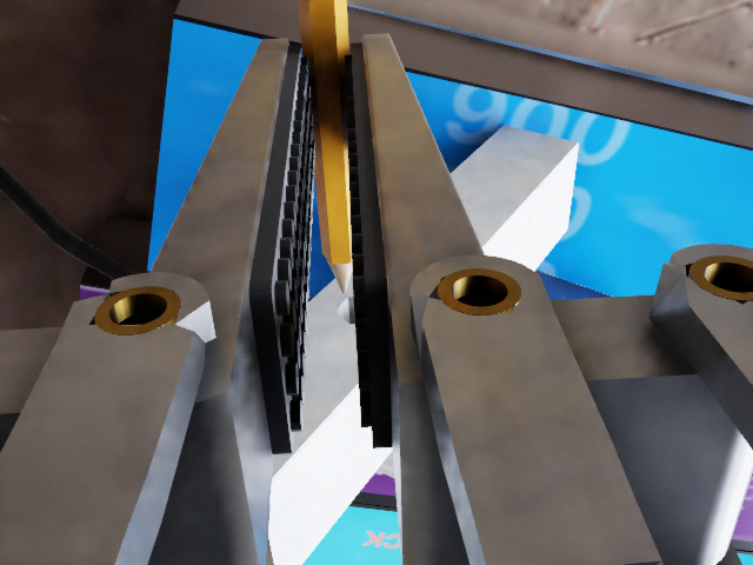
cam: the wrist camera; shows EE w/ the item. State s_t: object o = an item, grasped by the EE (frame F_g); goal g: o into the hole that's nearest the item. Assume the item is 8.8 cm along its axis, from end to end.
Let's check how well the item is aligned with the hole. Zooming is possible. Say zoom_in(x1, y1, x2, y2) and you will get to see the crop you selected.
zoom_in(250, 160, 440, 350)
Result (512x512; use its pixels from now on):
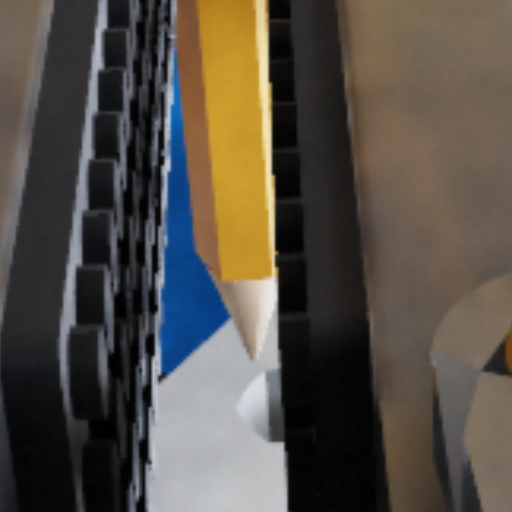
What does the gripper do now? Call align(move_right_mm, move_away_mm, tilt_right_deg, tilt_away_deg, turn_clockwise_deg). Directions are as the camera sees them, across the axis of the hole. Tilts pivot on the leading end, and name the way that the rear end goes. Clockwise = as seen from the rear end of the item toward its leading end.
align(3.4, -3.6, 0, 9, 0)
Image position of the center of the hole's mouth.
[300, 404]
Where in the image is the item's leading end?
[254, 358]
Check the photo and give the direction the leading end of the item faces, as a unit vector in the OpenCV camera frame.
[0.02, 0.69, 0.72]
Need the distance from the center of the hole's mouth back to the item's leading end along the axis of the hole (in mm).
2
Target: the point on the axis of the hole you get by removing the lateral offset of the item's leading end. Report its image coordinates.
[298, 383]
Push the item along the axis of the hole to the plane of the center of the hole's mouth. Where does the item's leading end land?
[255, 379]
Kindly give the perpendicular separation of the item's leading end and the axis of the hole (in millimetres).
5
